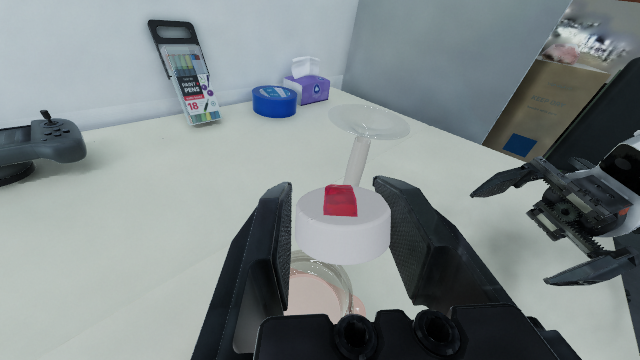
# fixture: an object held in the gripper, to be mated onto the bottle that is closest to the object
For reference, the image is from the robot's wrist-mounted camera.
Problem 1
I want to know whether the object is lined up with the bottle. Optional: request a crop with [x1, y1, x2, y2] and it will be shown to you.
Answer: [210, 120, 450, 360]
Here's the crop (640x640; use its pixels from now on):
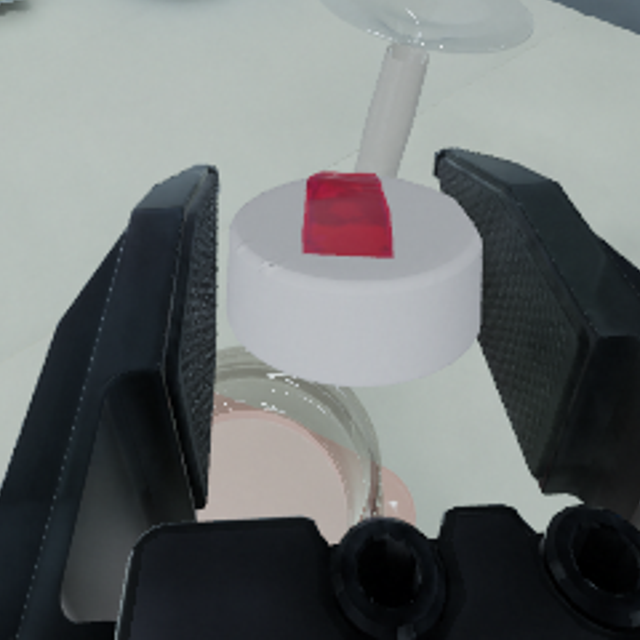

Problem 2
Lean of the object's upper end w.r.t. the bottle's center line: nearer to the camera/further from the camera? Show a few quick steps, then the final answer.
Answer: Bottom at (352,300)
10 mm back along its center line: (353,245)
If it were straight, that would be at (364,257)
The difference has a component of 11.4 px further from the camera
At about 4.6 px/mm, that's 11.4 / 4.6 = 2.5 mm
Its upper end leans asin(2.5 / 10) = 14° that way, so its bottom points nearer to the camera
Answer: Further

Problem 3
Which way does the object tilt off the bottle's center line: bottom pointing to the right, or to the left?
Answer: Right

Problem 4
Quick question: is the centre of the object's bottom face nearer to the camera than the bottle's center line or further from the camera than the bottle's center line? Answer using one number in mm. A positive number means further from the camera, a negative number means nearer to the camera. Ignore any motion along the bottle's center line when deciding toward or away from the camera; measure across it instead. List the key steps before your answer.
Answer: Bottom at (352,300), bottle at (261,448)
Gap along the axis ≈ 9.8 mm
Pushed straight on, it lands at (341,337)
Its miss has a component of 128.6 px further from the camera
Scale that way ≈ 5.7 px/mm
Offset = 128.6 / 5.7 = 22.6 mm
Answer: 22.6

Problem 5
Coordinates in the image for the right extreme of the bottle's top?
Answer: (383,486)

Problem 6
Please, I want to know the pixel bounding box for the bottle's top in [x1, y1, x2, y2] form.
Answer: [133, 342, 383, 593]

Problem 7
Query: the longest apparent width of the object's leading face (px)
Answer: 255

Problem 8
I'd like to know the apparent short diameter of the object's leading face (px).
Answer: 147

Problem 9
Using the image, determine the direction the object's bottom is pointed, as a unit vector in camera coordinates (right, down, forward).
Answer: [0.02, 0.93, 0.35]

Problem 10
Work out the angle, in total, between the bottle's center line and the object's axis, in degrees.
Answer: 19
